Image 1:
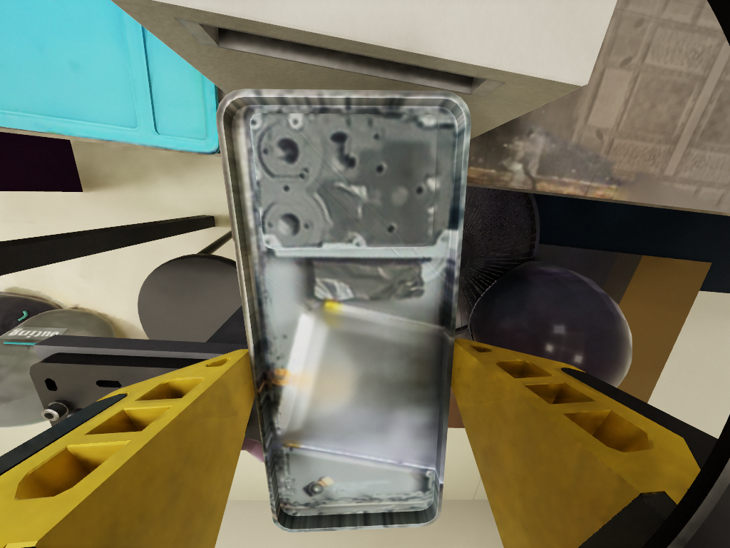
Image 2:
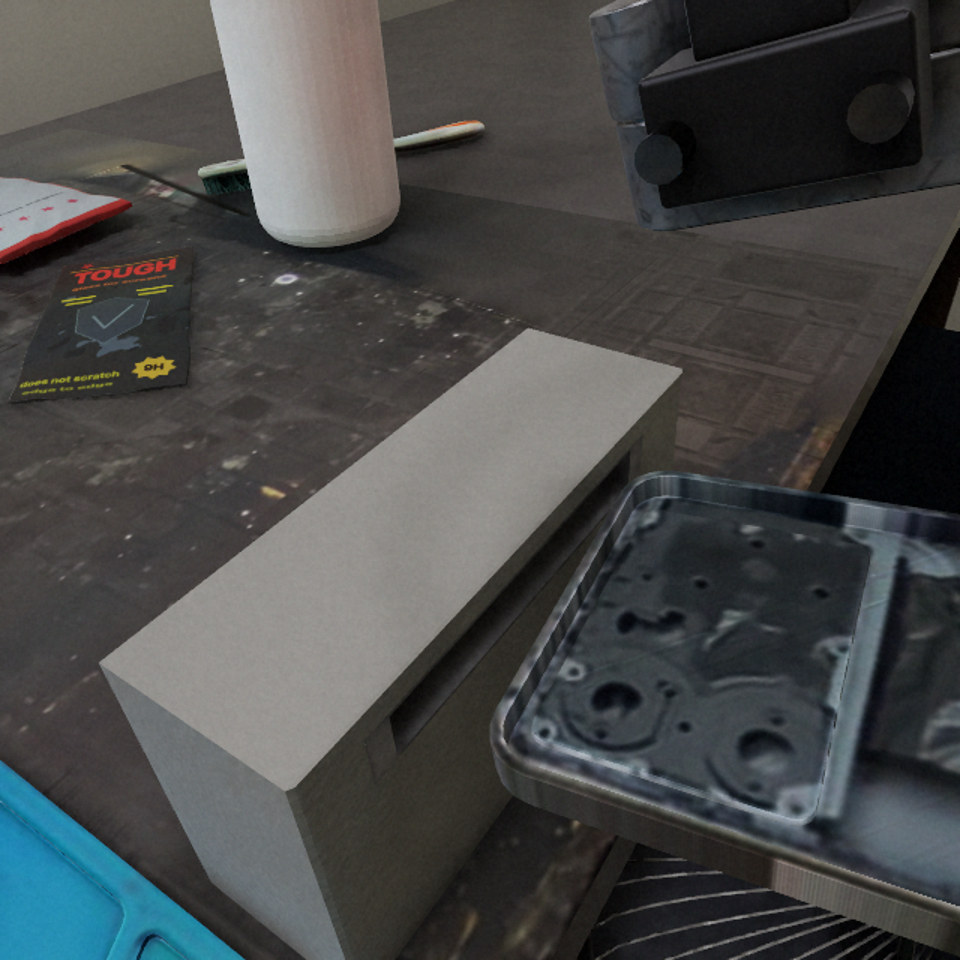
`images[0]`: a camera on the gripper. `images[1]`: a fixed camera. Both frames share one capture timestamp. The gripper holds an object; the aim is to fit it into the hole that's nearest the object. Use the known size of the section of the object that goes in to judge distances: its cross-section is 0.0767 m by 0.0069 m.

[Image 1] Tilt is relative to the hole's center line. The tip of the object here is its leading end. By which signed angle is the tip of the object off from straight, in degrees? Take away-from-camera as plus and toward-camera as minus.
+6°
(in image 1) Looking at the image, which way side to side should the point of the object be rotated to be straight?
Right
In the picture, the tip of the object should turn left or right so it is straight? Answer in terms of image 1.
right
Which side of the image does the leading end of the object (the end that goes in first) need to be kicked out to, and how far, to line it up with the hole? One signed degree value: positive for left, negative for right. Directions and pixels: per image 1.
-8°
